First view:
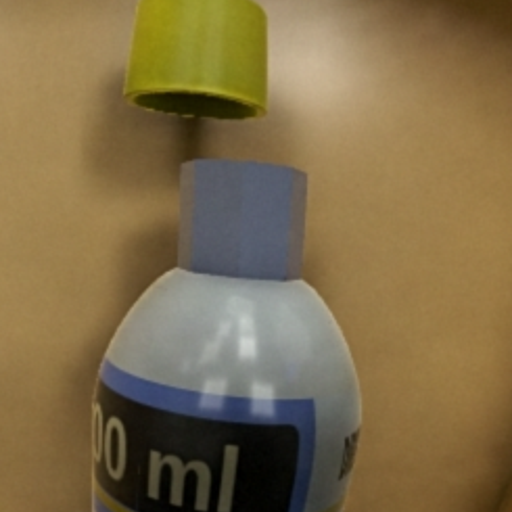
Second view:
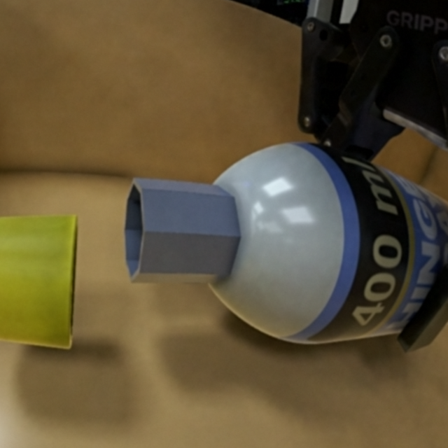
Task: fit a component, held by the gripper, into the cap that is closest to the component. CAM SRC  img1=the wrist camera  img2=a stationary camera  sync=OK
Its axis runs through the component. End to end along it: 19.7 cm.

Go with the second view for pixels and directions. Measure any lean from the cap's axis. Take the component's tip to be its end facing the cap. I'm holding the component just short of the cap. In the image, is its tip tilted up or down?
Down
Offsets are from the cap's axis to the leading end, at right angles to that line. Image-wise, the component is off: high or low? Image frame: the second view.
High
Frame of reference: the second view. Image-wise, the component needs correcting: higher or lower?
Lower
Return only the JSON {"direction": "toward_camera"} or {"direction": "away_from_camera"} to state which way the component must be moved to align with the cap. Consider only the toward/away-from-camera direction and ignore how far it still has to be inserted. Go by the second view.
{"direction": "toward_camera"}
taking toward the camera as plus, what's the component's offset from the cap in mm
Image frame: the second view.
-3 mm
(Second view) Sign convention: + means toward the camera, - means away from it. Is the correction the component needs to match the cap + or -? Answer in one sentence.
The correction is +.
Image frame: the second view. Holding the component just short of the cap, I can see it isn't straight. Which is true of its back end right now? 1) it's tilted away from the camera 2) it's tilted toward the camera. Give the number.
1
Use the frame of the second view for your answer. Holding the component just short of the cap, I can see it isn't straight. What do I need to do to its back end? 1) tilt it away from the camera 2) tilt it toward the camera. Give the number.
2
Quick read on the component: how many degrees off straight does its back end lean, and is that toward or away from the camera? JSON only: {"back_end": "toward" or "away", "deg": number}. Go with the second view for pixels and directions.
{"back_end": "away", "deg": 1.8}
